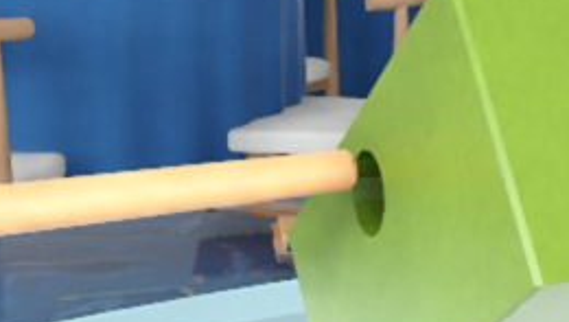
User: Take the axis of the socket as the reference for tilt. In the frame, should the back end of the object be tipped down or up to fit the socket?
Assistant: up
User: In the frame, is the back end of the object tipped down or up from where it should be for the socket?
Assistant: down
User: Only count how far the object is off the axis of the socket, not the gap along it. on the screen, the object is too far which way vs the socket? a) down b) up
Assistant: b
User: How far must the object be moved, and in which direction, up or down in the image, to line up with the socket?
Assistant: 3.2 mm down
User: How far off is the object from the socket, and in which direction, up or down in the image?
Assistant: 3.2 mm up
